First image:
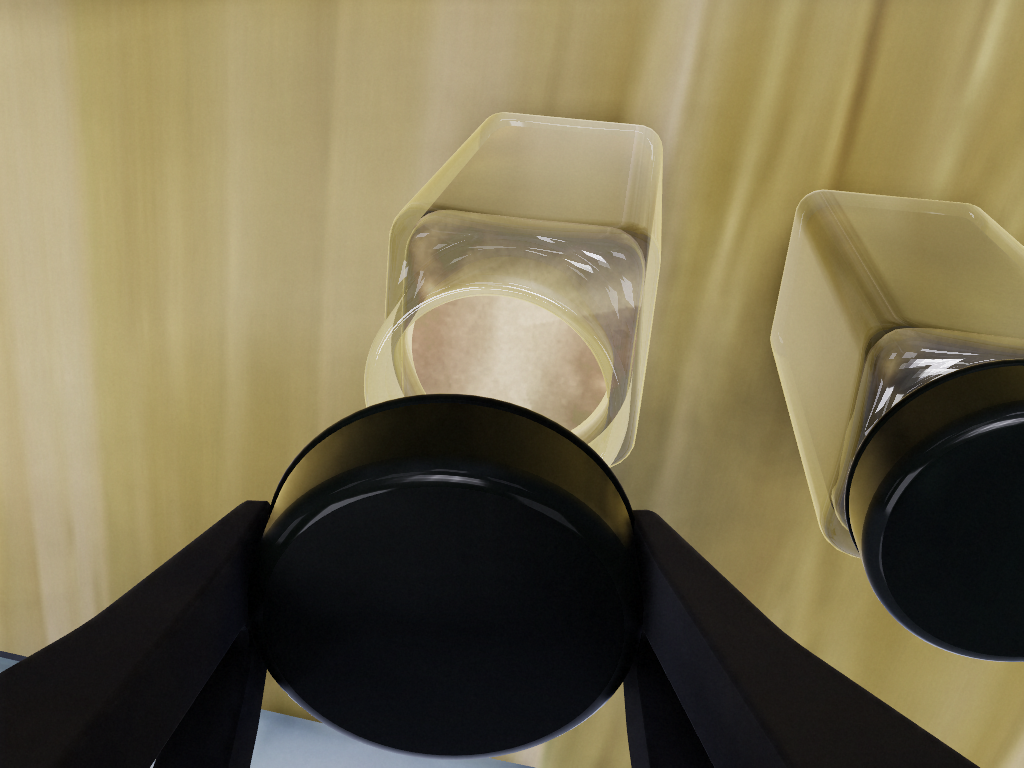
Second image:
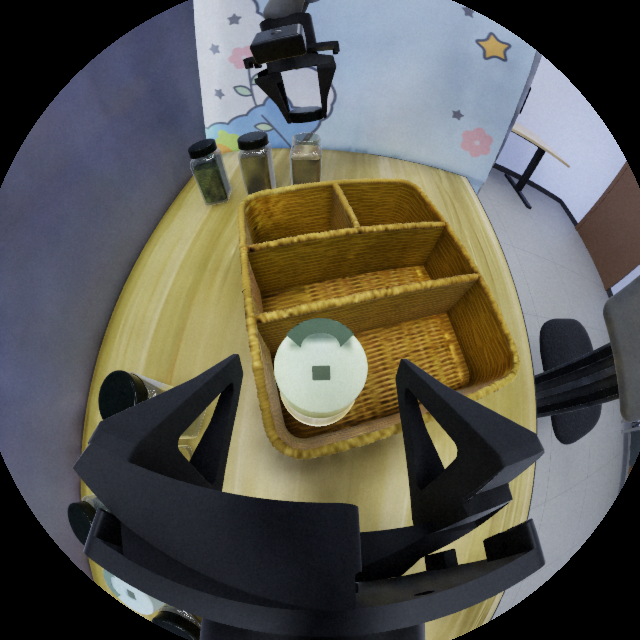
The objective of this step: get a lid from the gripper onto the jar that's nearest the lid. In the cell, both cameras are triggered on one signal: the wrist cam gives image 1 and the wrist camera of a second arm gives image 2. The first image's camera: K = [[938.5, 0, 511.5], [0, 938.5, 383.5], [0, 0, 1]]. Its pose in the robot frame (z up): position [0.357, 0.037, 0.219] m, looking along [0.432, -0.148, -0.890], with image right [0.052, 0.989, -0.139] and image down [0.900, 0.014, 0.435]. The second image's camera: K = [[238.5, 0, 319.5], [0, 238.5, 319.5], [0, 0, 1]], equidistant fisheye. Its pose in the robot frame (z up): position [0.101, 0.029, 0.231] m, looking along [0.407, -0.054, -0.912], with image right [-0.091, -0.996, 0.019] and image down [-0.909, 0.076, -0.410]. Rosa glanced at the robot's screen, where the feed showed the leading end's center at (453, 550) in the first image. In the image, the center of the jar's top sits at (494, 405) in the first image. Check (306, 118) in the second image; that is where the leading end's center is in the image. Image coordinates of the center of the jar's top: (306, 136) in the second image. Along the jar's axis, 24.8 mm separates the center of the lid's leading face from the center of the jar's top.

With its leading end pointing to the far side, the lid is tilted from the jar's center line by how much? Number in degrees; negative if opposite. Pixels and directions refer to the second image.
-4

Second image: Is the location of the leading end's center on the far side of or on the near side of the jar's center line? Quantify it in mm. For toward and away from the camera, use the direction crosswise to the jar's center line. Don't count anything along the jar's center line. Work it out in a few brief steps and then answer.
The second image: leading end at (306, 118), jar at (306, 136)
The first image: leading end at (453, 550), jar at (494, 405)
Let g be the gap along the axis, d the offset away from the second image's camera, and s the offset to the right in the second image
s ≈ 1.1 mm
In the second image it looks 25.5 mm out along the axis: 0.93 g + 0.37 d = 25.5
In the first image it looks 17.8 mm out along the axis: 0.48 g + 0.83 d + 0.27 s = 17.8
Solving: g = 24.7 mm, d = 6.8 mm
Answer: Far side, 6.8 mm

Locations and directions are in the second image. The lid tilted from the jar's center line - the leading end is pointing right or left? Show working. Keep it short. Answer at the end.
Leading end at (306, 118)
10 mm back along its center line: (305, 111)
If it were straight, that would be at (306, 111)
The difference has a component of 1.0 px left
At about 0.81 px/mm, that's 1.0 / 0.81 = 1.2 mm
Its back end leans asin(1.2 / 10) = 7° that way, so its leading end points right
Answer: Right
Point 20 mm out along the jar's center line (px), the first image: (468, 481)
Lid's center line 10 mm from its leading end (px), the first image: (446, 609)
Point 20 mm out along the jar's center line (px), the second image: (305, 123)
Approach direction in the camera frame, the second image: [-0.02, 0.41, 0.91]
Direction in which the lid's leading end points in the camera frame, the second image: [0.10, 0.46, 0.88]
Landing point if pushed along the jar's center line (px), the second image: (306, 134)
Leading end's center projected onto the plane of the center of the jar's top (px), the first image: (487, 447)
